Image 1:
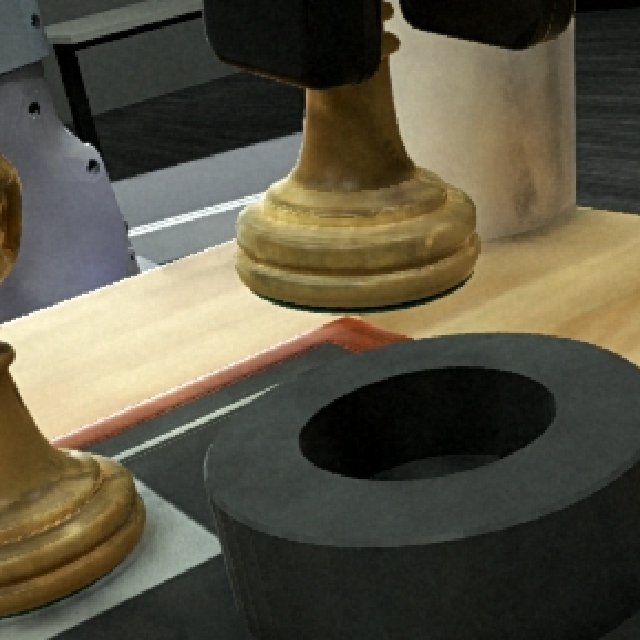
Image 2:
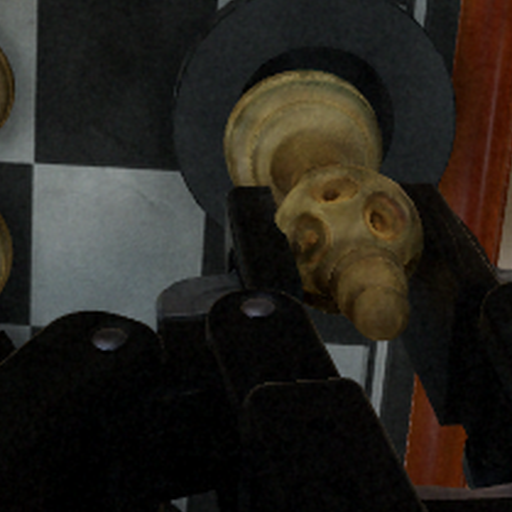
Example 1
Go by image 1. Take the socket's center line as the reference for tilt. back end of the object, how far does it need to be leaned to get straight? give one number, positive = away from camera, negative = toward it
+4°
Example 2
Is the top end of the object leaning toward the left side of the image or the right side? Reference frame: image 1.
Right side
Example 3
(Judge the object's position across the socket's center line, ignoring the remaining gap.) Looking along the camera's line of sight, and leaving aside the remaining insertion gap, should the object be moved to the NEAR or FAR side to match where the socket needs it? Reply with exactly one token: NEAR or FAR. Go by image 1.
FAR
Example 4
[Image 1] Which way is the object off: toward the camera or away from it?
Toward the camera, 1.9 mm.
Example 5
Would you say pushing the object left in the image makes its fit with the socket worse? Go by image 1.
Yes
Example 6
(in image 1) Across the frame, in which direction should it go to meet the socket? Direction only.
right
